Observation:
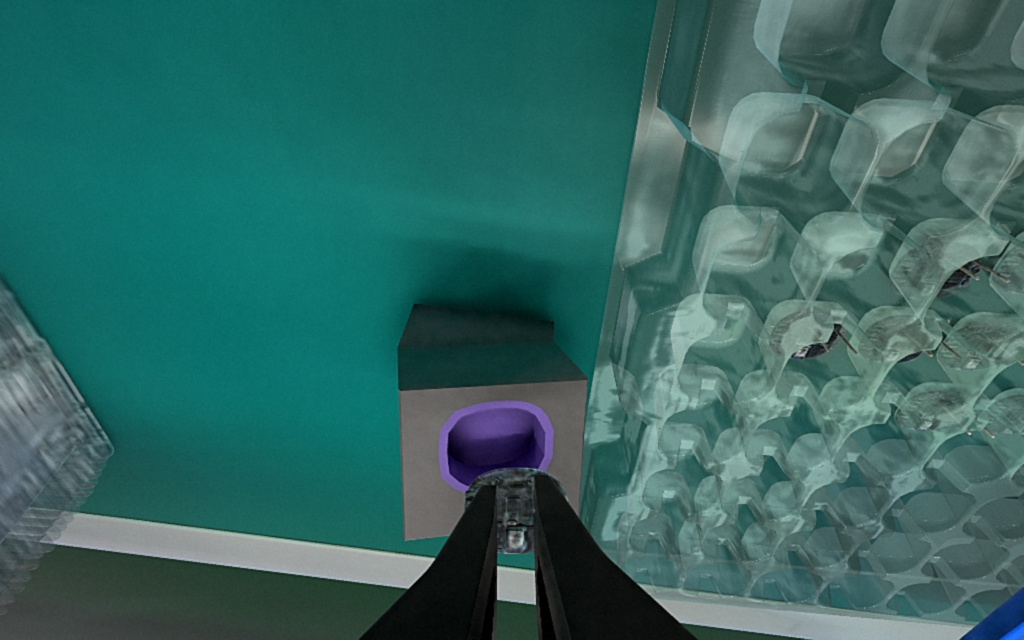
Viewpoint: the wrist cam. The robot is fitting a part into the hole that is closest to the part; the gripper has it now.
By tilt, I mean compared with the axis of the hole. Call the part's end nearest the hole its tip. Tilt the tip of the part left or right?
Left
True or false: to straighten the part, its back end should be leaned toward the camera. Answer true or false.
false
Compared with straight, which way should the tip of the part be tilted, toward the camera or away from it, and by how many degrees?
Toward the camera, 12°
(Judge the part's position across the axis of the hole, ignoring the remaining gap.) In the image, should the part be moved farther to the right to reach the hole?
Yes
